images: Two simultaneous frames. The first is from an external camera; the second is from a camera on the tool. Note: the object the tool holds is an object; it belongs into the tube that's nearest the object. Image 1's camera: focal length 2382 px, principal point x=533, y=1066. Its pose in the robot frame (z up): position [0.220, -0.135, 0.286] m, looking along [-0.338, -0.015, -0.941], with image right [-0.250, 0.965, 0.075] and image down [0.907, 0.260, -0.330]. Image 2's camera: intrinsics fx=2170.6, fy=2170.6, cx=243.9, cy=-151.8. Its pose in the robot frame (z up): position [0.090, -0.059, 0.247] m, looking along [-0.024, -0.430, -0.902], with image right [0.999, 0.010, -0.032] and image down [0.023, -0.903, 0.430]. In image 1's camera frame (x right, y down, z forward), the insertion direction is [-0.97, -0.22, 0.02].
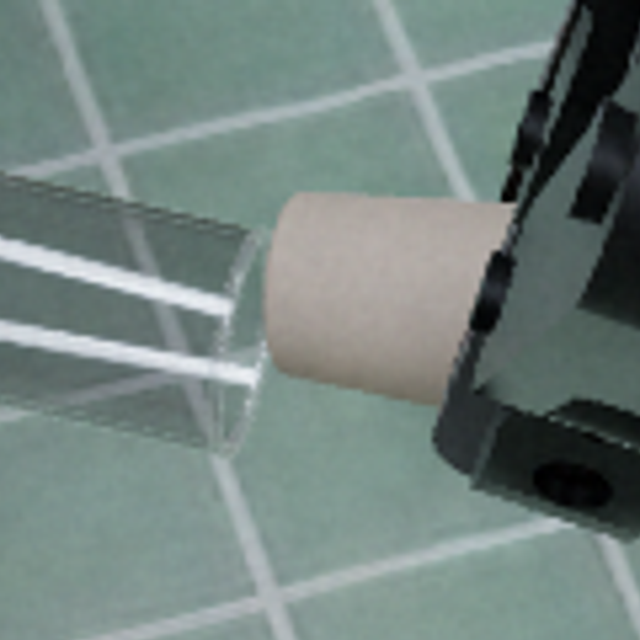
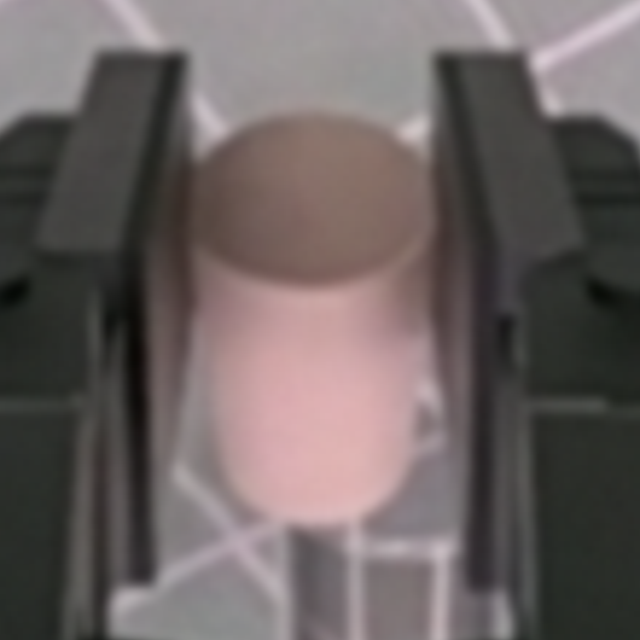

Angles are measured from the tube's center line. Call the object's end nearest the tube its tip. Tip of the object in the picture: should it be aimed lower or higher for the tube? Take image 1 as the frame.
higher
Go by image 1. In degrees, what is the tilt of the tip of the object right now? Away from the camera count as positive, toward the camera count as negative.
+7°
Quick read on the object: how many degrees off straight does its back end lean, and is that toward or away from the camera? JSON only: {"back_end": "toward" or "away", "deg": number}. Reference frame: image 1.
{"back_end": "toward", "deg": 7}
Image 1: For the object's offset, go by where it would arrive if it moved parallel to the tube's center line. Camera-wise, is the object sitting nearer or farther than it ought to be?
farther
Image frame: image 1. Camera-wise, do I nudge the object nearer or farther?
nearer
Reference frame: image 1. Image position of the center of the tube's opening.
x=250, y=346
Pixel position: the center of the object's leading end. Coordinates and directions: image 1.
x=288, y=284
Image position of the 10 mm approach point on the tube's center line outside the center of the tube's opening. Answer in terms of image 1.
x=363, y=371
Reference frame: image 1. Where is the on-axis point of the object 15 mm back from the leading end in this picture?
x=454, y=306
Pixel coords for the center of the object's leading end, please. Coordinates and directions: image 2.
x=315, y=450
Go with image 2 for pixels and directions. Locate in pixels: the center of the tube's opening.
x=397, y=460
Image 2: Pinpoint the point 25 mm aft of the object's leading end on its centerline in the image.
x=312, y=222
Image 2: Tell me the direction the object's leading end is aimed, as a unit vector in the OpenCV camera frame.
[0.03, 0.83, 0.56]
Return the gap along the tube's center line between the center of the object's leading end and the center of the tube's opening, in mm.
1.7 mm
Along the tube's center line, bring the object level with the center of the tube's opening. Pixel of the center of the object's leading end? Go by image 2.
x=315, y=466
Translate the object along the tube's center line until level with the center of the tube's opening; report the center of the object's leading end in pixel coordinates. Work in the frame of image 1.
x=269, y=279
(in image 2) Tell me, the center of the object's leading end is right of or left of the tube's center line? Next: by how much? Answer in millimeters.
Left, 6.6 mm
